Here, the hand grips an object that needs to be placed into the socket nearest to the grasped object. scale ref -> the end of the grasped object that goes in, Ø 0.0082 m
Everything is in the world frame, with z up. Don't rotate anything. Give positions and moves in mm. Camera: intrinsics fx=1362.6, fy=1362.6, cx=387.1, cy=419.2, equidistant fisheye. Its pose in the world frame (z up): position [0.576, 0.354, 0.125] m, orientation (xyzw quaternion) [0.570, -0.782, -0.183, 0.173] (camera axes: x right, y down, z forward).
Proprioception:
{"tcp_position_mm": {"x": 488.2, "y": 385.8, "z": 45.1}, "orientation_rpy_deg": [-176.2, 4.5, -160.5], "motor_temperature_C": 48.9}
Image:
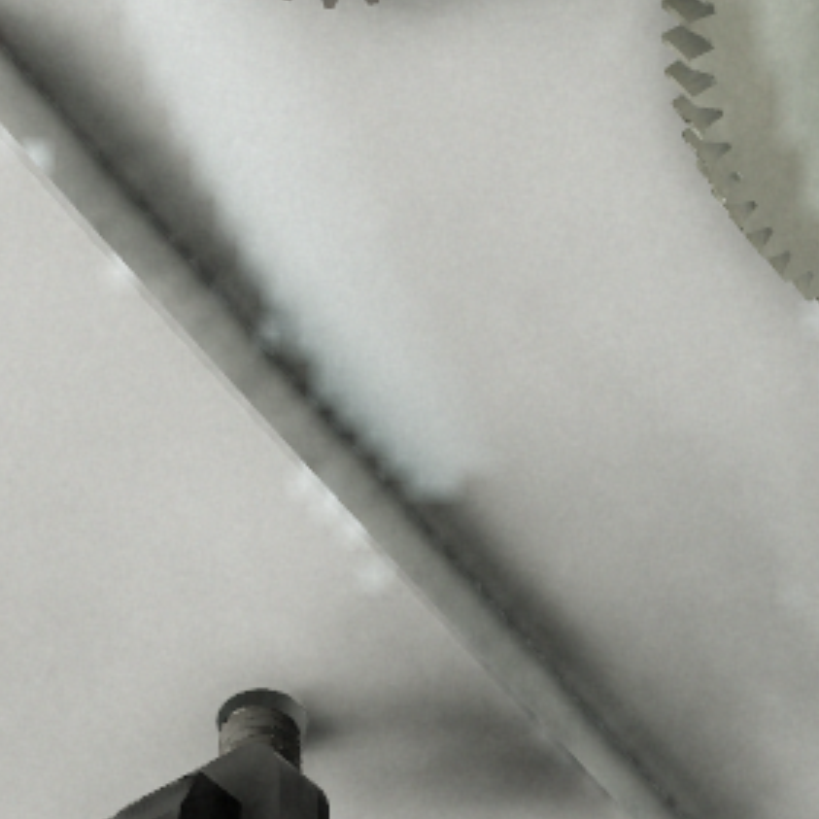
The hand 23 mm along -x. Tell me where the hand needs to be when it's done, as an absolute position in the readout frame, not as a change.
{"x": 465.2, "y": 385.8, "z": 45.1}

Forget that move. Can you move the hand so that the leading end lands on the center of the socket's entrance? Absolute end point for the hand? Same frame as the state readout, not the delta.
{"x": 488.1, "y": 385.6, "z": 43.8}
